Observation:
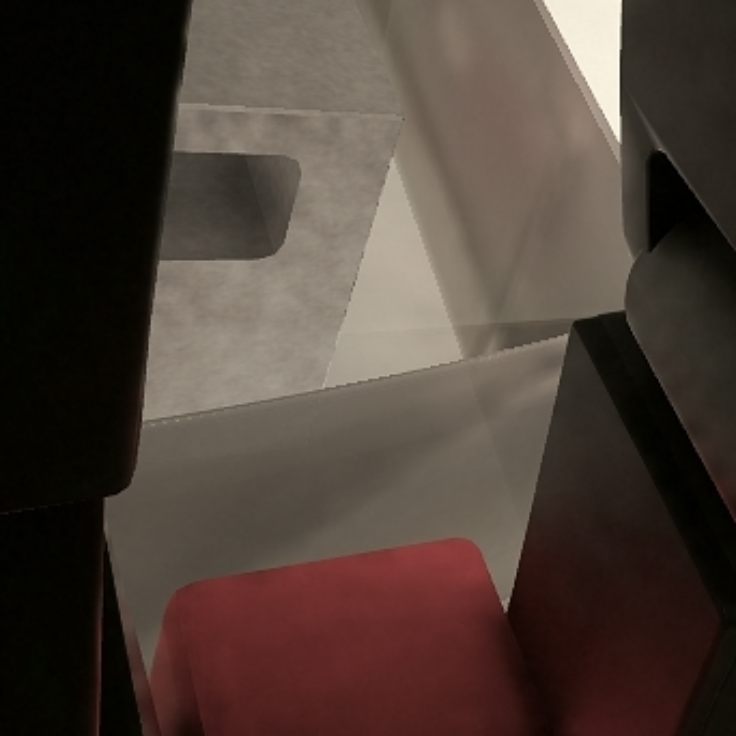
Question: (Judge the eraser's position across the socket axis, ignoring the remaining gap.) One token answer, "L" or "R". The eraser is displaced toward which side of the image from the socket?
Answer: R

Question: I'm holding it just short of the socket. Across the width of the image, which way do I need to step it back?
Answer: To the left.

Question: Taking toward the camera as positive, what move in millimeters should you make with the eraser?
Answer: -5.1 mm

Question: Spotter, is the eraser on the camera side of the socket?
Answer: Yes

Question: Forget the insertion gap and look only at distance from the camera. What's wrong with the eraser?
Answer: Too close to the camera.
